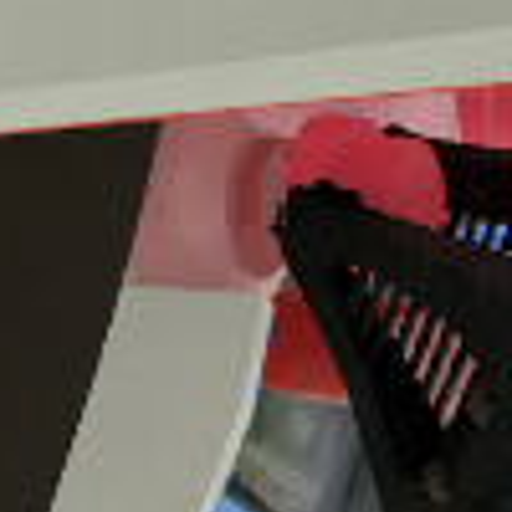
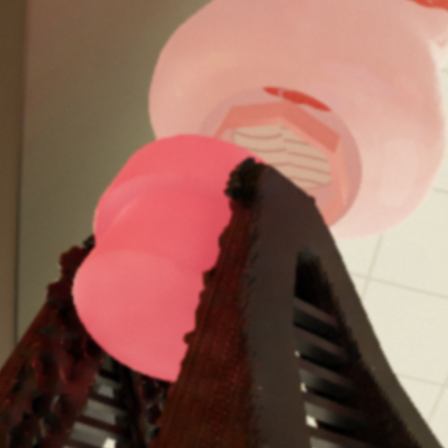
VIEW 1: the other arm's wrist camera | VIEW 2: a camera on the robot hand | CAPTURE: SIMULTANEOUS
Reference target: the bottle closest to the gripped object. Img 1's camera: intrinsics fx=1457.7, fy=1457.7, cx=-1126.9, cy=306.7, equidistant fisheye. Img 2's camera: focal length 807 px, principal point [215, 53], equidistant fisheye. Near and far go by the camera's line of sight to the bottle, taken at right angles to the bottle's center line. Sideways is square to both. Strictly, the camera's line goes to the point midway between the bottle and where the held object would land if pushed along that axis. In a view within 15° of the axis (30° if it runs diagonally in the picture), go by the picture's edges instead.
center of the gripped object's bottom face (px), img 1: [325, 197]
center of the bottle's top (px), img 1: [291, 203]
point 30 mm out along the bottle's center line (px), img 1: [393, 206]
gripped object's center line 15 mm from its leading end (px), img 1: [375, 204]
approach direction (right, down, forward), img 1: [-0.03, -0.07, 1.00]
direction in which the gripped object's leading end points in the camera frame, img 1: [0.04, -0.14, 0.99]
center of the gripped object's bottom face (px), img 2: [208, 223]
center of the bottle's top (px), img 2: [266, 187]
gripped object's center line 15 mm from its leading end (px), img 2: [178, 275]
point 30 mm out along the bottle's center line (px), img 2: [224, 275]
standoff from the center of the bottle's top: 14 mm
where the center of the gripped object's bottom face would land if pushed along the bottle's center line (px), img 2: [229, 184]
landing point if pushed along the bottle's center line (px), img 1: [276, 196]
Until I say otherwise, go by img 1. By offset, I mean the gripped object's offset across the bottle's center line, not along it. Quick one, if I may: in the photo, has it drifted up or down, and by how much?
Up, 1 mm
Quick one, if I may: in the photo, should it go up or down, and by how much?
Down, 1 mm
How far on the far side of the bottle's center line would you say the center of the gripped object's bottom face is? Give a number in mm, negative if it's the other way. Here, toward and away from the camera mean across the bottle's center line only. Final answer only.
-7
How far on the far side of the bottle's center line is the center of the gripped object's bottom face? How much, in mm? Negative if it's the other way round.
-7
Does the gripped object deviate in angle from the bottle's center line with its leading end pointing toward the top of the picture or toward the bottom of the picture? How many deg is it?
4° up
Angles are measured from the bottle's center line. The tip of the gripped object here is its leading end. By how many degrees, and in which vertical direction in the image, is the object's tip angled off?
4° up
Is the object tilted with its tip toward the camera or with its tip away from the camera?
It's tilted 4° with its tip away from the camera.
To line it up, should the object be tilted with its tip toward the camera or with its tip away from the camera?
Tilt it 4° with its tip toward the camera.
